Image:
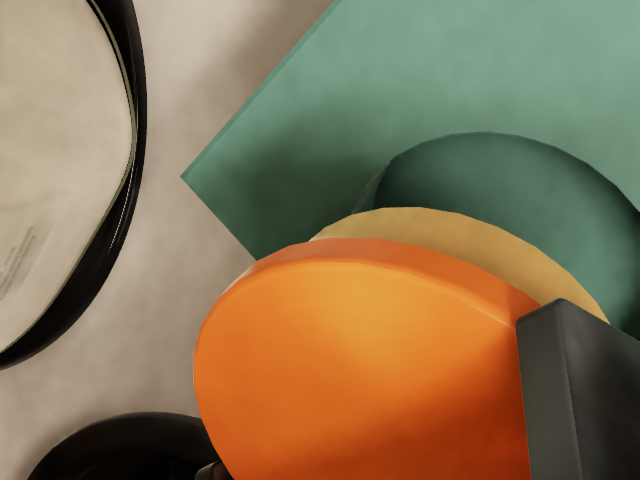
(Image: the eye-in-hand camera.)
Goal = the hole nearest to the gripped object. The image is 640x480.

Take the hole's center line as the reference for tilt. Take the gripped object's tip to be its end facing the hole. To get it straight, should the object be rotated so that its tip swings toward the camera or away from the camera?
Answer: Away from the camera
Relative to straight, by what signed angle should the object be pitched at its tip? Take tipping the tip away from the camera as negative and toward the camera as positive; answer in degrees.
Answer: -4°
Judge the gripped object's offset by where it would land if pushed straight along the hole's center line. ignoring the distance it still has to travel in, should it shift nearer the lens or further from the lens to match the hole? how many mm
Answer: nearer the lens, 1 mm
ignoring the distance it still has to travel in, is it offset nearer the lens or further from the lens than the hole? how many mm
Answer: further from the lens, 1 mm
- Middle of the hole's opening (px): (491, 284)
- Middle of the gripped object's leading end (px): (441, 359)
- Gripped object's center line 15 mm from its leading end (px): (414, 411)
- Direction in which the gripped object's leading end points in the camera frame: [0.44, -0.50, 0.75]
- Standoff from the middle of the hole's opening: 29 mm
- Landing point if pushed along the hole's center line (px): (482, 284)
